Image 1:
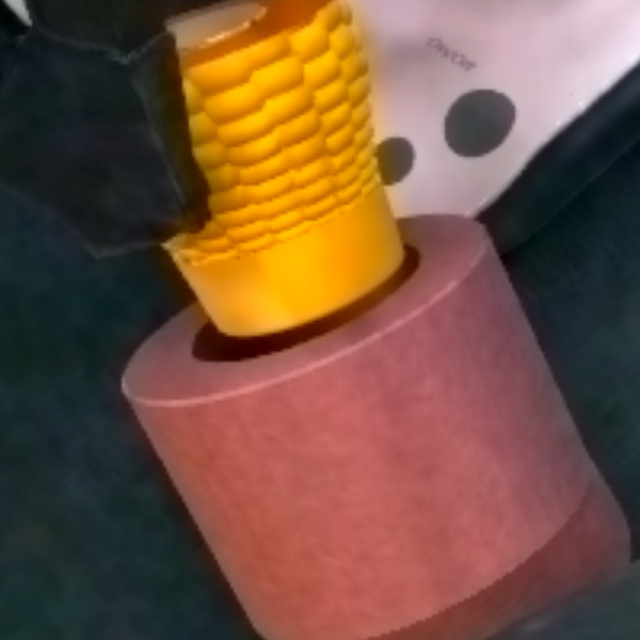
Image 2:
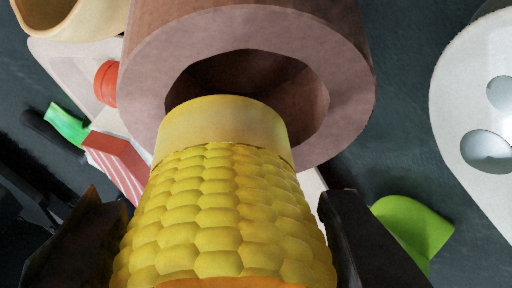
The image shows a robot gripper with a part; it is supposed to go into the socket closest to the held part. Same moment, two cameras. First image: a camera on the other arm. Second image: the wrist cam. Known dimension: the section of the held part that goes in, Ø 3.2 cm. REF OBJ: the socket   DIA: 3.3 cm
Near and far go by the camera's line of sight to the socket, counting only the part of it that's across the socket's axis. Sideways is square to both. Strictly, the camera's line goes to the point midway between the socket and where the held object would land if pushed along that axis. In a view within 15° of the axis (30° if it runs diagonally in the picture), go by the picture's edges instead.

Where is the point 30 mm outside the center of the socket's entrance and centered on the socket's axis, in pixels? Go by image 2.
(252, 242)
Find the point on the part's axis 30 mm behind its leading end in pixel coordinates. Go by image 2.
(224, 272)
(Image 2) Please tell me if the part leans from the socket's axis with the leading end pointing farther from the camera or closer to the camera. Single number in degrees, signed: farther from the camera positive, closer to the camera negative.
-1
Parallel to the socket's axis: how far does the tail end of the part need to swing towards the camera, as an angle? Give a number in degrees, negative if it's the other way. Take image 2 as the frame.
1
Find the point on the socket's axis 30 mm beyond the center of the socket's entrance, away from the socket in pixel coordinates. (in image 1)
(215, 113)
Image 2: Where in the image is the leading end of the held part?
(222, 135)
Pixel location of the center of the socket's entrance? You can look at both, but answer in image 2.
(247, 109)
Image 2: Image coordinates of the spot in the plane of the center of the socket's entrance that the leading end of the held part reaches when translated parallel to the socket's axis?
(222, 123)
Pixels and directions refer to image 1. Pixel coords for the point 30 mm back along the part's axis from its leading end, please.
(223, 97)
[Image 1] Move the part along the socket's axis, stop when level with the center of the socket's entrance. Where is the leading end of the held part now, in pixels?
(322, 309)
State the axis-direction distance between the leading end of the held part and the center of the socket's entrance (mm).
3.1 mm
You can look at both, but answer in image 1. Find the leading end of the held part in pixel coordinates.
(313, 290)
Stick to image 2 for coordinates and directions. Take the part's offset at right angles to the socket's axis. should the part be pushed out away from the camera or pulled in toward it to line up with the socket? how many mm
pulled in toward the camera, 4.1 mm
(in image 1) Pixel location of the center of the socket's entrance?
(308, 300)
